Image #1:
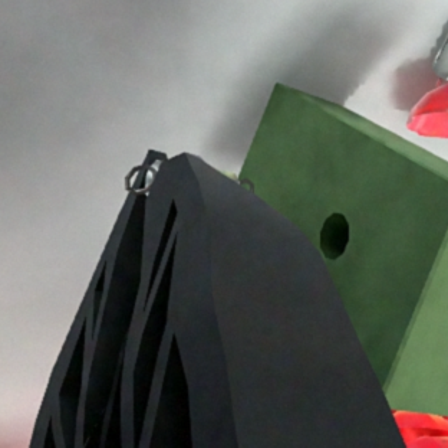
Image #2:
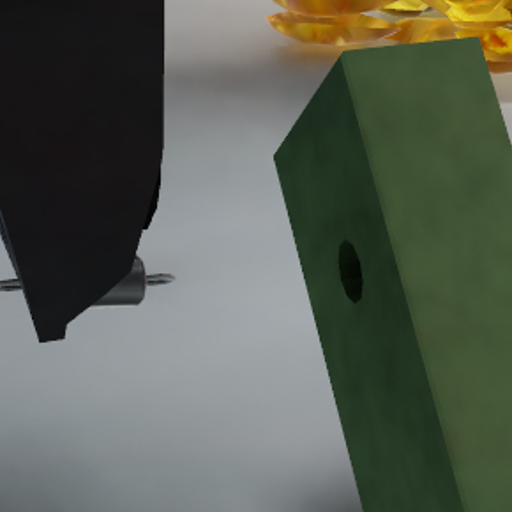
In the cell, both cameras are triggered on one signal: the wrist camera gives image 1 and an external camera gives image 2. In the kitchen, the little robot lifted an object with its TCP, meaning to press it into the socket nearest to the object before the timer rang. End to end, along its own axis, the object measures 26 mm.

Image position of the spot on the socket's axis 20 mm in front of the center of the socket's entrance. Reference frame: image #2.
[221, 294]
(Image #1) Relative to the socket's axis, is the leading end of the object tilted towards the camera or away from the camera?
away
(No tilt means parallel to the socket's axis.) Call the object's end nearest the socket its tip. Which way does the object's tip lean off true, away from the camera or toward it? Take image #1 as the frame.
Away
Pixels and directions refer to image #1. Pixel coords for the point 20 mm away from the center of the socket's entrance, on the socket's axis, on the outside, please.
[253, 215]
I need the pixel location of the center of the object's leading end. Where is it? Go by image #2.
[176, 278]
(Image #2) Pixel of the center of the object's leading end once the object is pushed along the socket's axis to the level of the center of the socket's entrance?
[332, 252]
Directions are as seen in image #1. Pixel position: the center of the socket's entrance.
[334, 235]
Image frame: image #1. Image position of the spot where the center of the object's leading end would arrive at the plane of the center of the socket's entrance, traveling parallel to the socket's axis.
[356, 222]
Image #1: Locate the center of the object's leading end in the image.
[254, 194]
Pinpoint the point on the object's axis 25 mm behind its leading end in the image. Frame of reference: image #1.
[132, 178]
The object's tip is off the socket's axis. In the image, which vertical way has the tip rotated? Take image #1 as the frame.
Up
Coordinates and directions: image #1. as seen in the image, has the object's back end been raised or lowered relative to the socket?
it's been lowered.
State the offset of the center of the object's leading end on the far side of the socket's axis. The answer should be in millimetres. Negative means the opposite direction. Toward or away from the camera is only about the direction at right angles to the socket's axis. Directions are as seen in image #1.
-6.1
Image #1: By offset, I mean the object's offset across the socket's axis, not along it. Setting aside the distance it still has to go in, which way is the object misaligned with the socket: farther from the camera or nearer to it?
Nearer
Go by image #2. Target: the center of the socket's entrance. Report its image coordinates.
[350, 271]
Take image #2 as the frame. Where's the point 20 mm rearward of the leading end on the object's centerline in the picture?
[36, 284]
